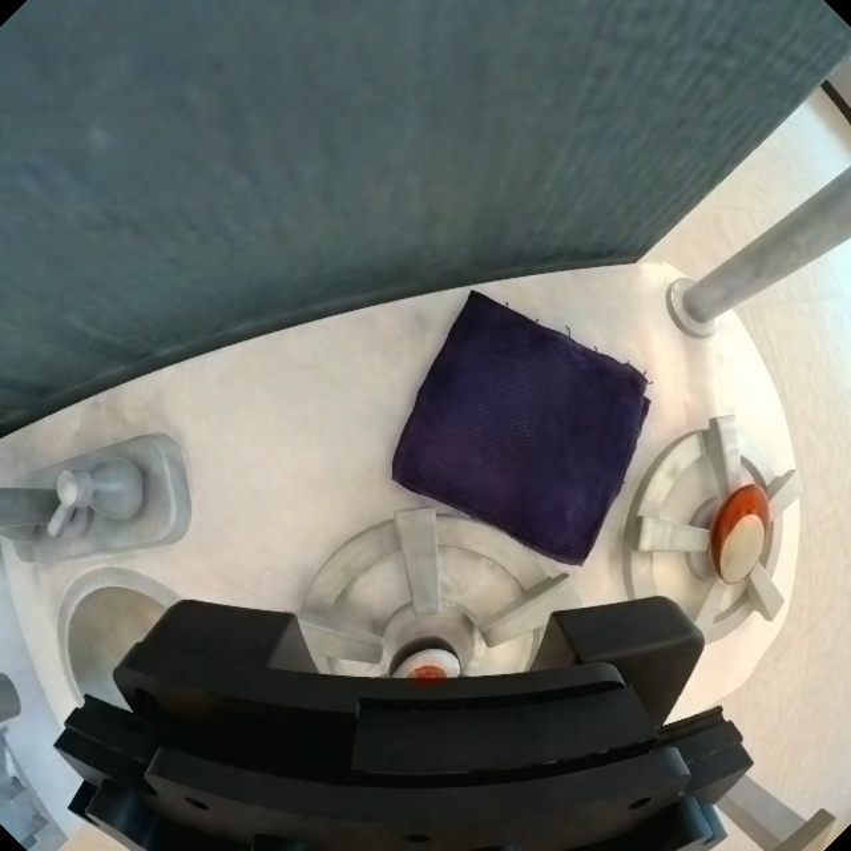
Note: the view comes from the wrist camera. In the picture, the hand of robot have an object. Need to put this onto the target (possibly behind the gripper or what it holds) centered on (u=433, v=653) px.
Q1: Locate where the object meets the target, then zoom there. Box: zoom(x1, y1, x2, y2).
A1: zoom(340, 560, 530, 750)
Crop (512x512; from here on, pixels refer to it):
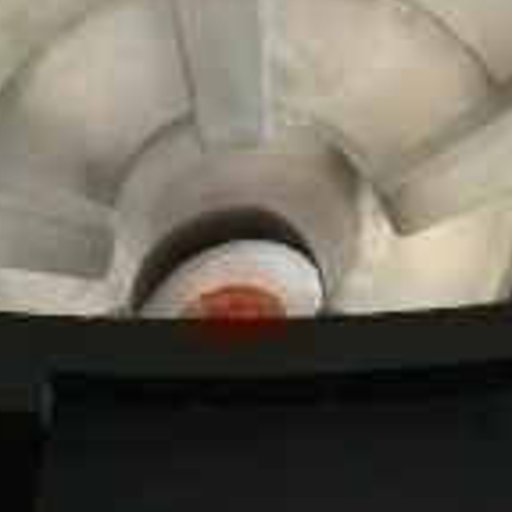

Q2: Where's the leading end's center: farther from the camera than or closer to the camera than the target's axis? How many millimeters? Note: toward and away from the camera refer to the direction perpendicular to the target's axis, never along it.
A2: farther, 2.6 mm

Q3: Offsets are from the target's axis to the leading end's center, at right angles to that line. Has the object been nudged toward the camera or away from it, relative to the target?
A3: Away from it

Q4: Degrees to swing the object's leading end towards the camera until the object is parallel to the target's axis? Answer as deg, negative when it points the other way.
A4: 9

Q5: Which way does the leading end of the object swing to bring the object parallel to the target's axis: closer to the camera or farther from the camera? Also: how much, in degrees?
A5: closer, 9 degrees

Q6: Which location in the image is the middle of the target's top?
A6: (250, 252)

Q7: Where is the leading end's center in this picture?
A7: (219, 293)

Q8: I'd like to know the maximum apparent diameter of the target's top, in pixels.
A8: 206 px

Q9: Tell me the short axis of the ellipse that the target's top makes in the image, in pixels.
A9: 177 px

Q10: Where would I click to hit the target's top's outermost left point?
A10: (146, 260)

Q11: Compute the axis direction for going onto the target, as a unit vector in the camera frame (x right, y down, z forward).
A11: [-0.04, 0.13, 0.99]

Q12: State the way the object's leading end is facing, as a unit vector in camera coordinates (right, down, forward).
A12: [-0.10, 0.30, 0.95]

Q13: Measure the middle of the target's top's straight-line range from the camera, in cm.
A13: 19.5 cm

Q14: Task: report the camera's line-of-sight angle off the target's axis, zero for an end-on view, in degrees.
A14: 25 degrees

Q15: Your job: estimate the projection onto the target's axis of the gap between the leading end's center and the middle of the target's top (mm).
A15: 10.3 mm

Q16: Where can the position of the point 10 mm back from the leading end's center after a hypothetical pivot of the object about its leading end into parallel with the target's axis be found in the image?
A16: (221, 321)

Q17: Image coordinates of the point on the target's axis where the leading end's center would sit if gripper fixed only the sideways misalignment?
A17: (253, 277)

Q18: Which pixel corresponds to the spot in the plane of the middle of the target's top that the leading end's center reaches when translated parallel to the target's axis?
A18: (218, 268)
